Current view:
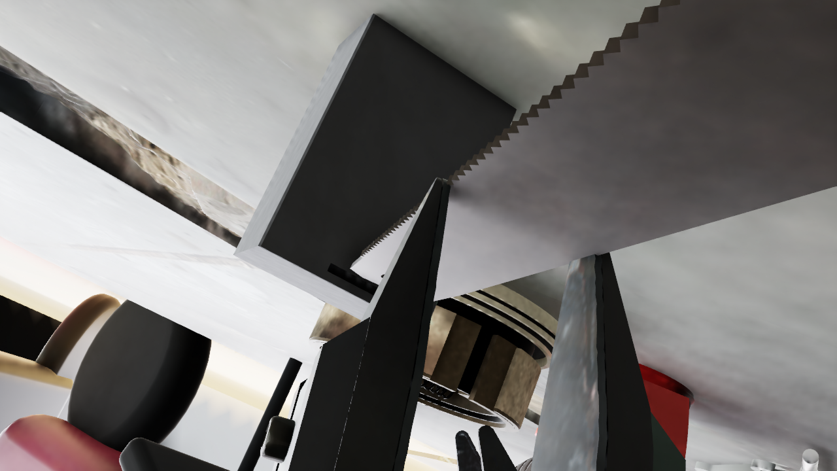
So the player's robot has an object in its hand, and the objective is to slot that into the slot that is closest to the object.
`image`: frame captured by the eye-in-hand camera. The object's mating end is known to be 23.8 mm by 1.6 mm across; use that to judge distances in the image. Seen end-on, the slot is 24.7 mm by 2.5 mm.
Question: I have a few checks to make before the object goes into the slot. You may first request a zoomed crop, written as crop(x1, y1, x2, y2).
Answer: crop(290, 100, 610, 420)
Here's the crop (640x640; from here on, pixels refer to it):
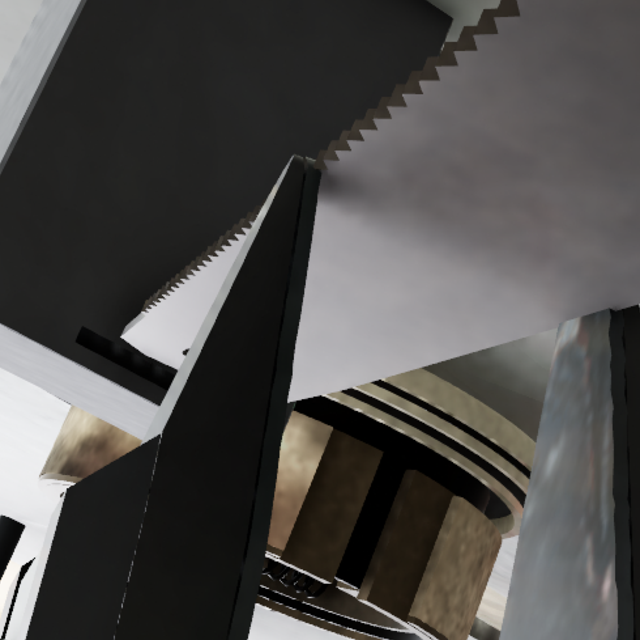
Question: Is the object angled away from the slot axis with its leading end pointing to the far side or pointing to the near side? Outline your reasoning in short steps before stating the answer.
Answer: If it were straight, the object would be seen about 24° from end-on
It's seen about 12° from end-on
Its tail end leans 24 - 12 = 12° to the near side, so its leading end points to the far side
Answer: far side
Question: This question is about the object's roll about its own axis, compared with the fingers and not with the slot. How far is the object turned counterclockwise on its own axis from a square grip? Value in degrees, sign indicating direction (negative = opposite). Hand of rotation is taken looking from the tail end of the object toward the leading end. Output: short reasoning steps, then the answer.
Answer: Across its leading end, its midline runs from [138, 345] to [244, 394]
Square in the fingers, that would run from [135, 351] to [246, 388]
So it's rolled about 7° clockwise
Answer: -7
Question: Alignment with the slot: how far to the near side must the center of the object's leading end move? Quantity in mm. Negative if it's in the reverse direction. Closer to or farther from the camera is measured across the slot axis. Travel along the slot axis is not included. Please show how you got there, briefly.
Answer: Leading end at [191, 370], slot at [152, 372]
Gap along the axis ≈ 4.7 mm
Pushed straight in, it lands at [178, 371]
Its miss has a component of 26.4 px to the far side
Scale that way ≈ 6.45 px/mm
Offset = 26.4 / 6.45 = 4.1 mm
Answer: 4.1
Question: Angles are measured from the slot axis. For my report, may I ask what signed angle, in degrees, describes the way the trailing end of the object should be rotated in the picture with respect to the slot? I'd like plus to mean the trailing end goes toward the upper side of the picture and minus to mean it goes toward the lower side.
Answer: -4°
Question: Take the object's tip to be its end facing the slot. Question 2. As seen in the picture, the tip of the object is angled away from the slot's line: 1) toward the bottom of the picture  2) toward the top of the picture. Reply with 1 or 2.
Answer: 1
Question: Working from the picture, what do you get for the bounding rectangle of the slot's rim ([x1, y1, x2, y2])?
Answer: [74, 325, 227, 418]
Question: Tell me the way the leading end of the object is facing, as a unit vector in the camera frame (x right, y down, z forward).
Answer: [-0.23, 0.15, 0.96]
